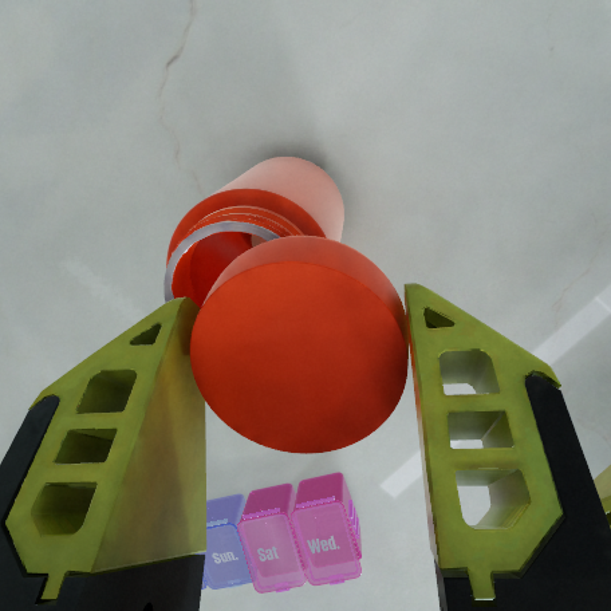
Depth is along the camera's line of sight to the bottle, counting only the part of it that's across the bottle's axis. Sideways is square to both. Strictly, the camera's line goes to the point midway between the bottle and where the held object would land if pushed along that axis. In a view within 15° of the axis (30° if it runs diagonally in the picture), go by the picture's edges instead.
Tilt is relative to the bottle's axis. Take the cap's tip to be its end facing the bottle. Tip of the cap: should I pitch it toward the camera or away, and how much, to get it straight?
Away, 4°

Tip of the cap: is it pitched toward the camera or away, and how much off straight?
Toward, 4°

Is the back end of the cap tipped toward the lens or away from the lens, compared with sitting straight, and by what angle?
Away from the lens, 4°

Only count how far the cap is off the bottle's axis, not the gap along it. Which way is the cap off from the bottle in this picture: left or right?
right
